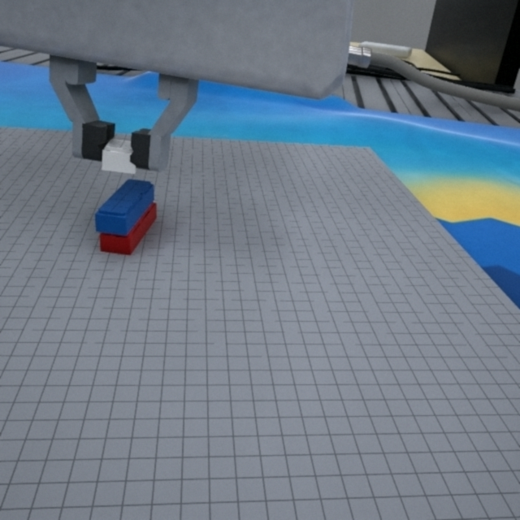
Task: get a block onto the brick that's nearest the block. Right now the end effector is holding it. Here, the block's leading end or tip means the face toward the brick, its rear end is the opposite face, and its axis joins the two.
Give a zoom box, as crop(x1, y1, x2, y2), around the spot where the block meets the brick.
crop(50, 110, 190, 250)
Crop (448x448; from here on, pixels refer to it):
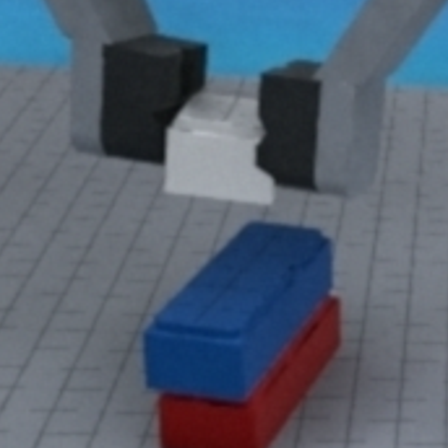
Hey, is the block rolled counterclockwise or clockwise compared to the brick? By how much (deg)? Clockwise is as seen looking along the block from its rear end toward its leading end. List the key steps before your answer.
Across its leading end, its midline runs from (175, 175) to (278, 187)
Matched to the brick, that would run from (178, 173) to (275, 190)
So it's rolled about 13° counterclockwise
Answer: counterclockwise, 13 deg
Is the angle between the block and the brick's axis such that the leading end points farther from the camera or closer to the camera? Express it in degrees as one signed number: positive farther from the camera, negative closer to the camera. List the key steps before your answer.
If it were straight, the block would be seen about 71° from end-on
It's seen about 77° from end-on
Its rear end leans 77 - 71 = 6° farther from the camera, so its leading end points closer to the camera
Answer: -6
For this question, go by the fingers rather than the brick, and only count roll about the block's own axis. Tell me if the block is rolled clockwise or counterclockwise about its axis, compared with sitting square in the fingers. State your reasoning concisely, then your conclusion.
Across its leading end, its midline runs from (175, 175) to (278, 187)
Square in the fingers, that would run from (178, 172) to (275, 190)
So it's rolled about 14° counterclockwise
Answer: counterclockwise
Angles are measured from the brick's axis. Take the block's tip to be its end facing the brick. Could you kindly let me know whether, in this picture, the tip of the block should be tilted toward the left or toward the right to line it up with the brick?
The tip should be tilted toward the right.
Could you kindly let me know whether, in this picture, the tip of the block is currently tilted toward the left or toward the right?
The tip is tilted toward the left.
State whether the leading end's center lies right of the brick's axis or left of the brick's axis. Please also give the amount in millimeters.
left, 2.0 mm
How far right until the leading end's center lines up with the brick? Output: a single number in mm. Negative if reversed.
2.0
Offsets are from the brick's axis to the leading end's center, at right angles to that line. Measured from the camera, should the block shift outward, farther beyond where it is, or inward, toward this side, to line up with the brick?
Outward
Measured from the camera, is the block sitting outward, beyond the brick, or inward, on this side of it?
Inward
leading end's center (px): (227, 181)
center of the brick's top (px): (243, 269)
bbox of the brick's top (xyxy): [148, 218, 325, 329]
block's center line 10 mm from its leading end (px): (230, 118)
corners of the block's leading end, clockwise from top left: (185, 159), (284, 171), (271, 205), (164, 192)
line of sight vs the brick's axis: 68 deg
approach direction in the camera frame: [-0.09, 0.87, 0.48]
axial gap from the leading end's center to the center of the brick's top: 16.0 mm
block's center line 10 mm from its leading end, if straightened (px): (224, 120)
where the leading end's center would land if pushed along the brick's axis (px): (230, 275)
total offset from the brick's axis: 3.2 mm
